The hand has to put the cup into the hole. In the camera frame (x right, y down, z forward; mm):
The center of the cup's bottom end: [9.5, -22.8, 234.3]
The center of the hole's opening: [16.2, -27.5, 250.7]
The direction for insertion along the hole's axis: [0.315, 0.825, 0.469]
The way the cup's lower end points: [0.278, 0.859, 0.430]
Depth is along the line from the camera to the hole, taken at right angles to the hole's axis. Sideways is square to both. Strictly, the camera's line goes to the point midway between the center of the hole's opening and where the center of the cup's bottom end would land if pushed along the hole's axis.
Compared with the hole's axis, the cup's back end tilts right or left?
Right
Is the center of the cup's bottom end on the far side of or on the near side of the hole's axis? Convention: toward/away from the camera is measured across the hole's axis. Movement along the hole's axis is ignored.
Near side
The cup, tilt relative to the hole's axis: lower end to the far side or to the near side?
Near side
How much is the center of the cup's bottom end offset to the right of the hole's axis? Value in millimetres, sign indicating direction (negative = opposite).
-6.5
